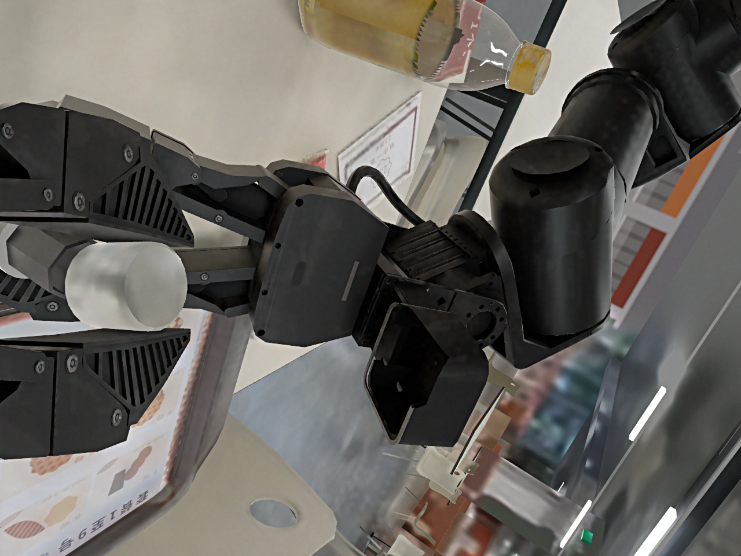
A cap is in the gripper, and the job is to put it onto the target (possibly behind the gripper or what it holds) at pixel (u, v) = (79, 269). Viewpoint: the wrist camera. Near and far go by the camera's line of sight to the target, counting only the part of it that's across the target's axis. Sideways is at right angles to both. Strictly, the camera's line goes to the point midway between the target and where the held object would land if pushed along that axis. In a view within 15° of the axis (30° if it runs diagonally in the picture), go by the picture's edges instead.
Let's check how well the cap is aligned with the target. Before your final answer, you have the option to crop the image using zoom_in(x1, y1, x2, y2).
zoom_in(0, 180, 190, 370)
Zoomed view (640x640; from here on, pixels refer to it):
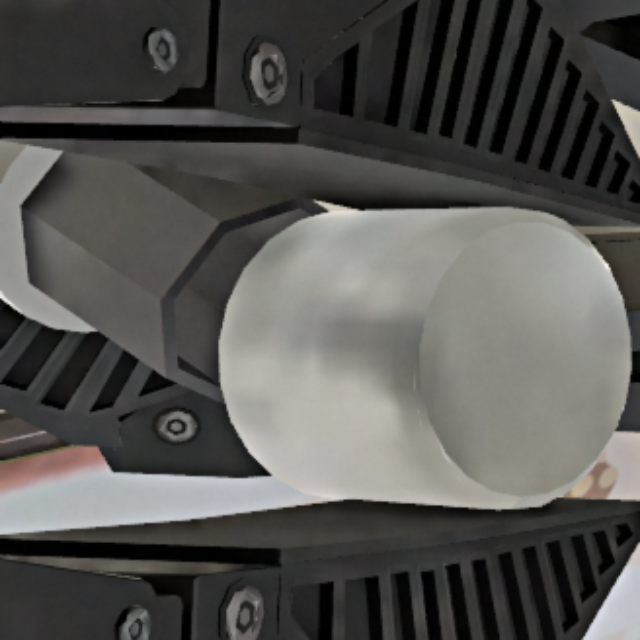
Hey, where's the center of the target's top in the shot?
(266, 302)
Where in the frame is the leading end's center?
(351, 354)
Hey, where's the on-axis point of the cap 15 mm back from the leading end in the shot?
(454, 357)
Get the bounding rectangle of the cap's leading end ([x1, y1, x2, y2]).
[218, 211, 466, 499]
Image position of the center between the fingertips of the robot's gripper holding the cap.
(525, 360)
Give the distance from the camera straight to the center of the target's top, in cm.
22.9 cm
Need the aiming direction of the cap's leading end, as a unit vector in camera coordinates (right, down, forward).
[-0.90, -0.01, 0.43]
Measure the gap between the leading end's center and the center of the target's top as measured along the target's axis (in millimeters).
13
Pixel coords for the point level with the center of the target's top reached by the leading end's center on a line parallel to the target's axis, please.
(266, 299)
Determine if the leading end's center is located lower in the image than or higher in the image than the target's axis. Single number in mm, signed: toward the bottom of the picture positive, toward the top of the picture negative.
0
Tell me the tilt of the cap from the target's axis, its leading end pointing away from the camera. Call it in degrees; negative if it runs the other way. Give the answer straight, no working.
15.0
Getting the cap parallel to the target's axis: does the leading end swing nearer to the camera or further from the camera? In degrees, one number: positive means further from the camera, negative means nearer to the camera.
-15.0
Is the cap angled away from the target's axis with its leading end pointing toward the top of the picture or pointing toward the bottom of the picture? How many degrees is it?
21.0° down
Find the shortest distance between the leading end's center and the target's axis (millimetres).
0
